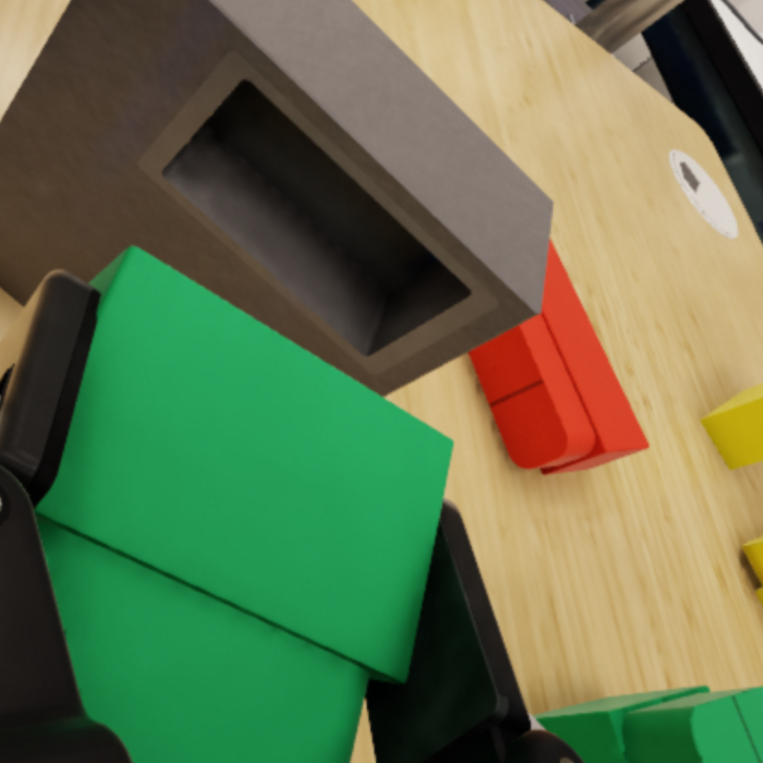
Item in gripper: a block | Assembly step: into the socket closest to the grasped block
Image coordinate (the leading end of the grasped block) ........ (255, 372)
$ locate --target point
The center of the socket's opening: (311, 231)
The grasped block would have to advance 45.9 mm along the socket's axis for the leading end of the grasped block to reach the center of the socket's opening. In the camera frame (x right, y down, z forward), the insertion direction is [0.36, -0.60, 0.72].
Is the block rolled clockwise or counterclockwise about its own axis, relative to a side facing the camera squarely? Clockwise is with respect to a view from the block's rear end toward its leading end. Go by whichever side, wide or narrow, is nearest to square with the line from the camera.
clockwise
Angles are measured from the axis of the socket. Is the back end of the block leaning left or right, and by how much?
Right, 7°
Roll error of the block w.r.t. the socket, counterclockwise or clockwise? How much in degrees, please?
0°
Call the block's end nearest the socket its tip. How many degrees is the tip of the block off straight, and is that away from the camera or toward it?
17°, toward the camera
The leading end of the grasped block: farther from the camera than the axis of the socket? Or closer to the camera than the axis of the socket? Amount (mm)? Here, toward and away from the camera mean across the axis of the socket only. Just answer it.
3.5 mm closer
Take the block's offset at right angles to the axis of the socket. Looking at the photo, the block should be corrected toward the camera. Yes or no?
No
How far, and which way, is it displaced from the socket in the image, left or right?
2.8 mm right
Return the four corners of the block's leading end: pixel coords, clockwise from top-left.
(62, 305), (132, 242), (458, 442), (342, 463)
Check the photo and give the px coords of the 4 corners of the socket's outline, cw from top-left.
(244, 76), (474, 293), (365, 358), (159, 173)
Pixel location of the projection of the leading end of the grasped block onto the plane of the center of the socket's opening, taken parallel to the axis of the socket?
(329, 225)
